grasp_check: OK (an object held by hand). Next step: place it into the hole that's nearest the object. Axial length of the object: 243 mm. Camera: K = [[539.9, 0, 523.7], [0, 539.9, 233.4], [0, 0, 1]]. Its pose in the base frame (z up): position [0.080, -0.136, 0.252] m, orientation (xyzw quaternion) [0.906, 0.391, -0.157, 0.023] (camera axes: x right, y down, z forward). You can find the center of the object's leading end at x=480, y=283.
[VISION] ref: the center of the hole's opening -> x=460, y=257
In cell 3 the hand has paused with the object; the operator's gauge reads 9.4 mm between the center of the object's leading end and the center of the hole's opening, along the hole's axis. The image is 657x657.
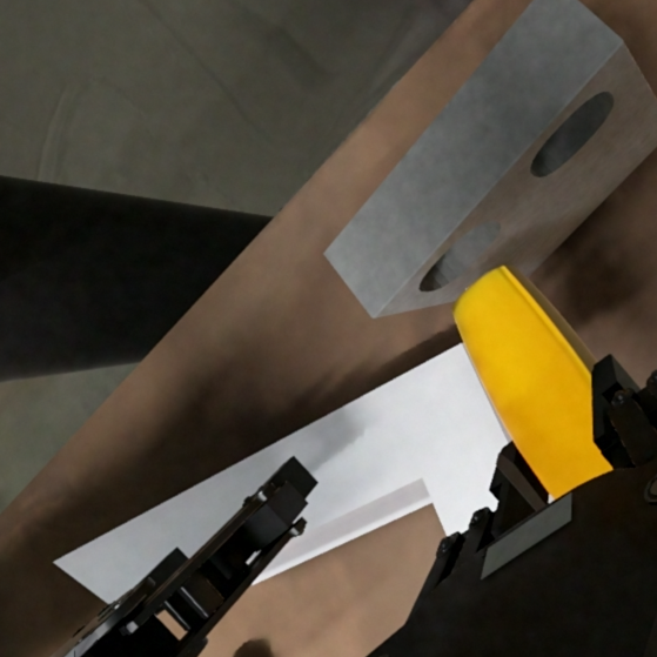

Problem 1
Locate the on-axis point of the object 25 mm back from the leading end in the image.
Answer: x=521, y=347
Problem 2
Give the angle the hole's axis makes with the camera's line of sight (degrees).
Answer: 72
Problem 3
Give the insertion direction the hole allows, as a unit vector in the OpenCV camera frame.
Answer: [-0.65, -0.71, 0.27]
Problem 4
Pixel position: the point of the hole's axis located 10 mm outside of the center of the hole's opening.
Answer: x=480, y=280
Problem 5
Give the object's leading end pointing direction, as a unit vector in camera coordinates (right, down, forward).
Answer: [-0.53, -0.74, 0.41]
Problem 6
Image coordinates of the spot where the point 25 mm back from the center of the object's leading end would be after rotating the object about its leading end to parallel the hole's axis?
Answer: x=531, y=343
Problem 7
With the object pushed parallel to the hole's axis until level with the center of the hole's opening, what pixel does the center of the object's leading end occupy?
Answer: x=462, y=262
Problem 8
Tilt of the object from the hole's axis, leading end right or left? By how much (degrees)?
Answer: 7 deg right
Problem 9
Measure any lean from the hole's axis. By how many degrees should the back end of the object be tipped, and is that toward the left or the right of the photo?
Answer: 7°, toward the right.
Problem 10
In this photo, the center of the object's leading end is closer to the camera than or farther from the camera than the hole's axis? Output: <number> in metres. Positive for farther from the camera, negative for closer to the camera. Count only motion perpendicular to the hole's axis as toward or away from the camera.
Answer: 0.005
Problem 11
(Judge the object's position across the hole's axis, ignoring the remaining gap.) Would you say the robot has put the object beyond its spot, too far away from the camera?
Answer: Yes
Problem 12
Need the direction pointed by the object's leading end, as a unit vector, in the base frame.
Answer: [-0.98, 0.07, -0.17]
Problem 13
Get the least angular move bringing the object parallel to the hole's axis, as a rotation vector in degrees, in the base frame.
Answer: [0, 10, 4]
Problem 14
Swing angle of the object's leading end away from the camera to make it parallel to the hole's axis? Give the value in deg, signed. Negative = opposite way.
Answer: -8
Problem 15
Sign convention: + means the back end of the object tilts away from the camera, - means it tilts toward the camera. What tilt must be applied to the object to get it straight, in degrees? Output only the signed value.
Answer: +8
